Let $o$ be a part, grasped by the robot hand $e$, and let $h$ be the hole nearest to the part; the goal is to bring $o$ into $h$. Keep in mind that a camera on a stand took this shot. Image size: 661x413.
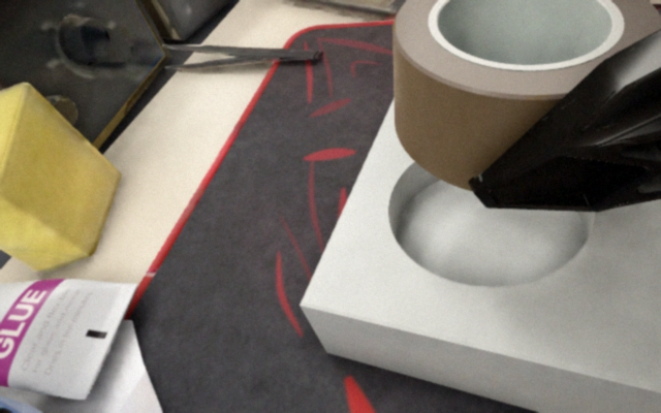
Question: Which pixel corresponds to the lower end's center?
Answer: (502, 119)
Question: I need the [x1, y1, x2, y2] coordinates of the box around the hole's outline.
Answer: [388, 136, 595, 286]
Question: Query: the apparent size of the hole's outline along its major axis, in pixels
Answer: 207 px
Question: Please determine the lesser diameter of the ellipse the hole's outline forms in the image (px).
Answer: 150 px
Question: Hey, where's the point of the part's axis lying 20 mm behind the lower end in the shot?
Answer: (517, 40)
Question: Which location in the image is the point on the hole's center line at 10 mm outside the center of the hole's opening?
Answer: (484, 177)
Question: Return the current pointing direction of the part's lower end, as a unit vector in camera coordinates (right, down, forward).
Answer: [0.12, 0.65, 0.75]
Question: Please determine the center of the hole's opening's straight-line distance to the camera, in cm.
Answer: 14.1 cm
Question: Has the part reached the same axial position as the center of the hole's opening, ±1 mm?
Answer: no
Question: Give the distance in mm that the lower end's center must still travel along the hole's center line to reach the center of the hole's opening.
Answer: 29.9 mm
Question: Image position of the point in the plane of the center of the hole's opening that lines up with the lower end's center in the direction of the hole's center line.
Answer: (500, 203)
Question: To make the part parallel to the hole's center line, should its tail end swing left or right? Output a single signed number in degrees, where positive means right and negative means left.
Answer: -7
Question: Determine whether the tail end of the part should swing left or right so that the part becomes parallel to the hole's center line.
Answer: left
